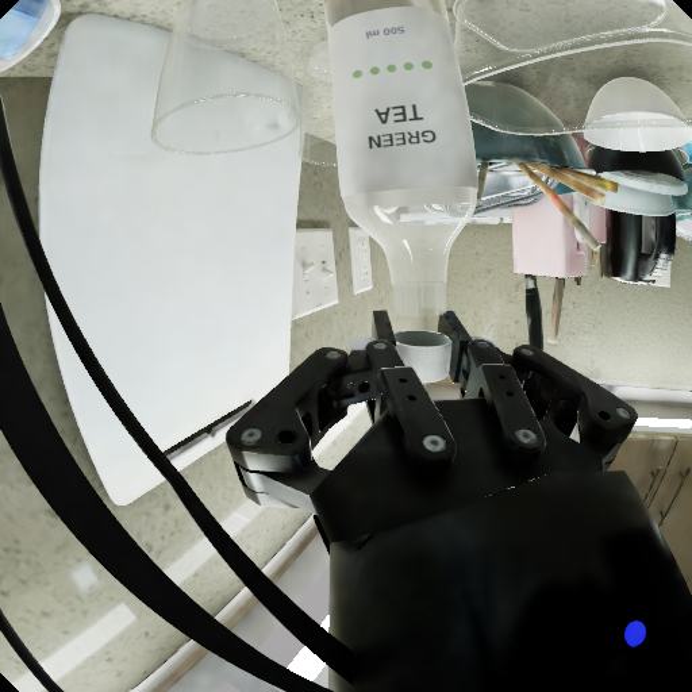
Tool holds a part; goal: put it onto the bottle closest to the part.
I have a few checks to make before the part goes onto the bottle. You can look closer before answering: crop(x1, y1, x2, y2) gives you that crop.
crop(350, 280, 490, 420)
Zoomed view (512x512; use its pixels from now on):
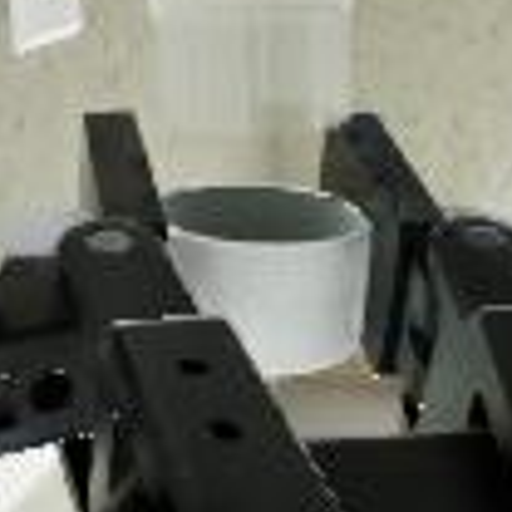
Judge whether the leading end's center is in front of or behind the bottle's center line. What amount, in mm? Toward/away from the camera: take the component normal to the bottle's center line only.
Can't tell exactly from this view: probably between 12.0 mm in front and 2.0 mm behind. I'd look again from closer, or from another side.
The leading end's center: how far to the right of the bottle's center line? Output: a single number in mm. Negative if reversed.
-0.2
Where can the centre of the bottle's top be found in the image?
(255, 117)
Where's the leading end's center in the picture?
(256, 212)
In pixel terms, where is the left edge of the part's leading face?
(139, 206)
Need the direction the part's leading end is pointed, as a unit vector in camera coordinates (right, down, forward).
[-0.01, -0.95, -0.31]
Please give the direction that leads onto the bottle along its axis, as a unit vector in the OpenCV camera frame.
[-0.08, -0.95, -0.29]
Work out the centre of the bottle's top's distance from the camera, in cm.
15.9 cm
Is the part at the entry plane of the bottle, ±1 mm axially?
no
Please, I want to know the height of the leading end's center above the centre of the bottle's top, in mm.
11.1 mm
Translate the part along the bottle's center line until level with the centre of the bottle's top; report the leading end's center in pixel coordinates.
(254, 128)
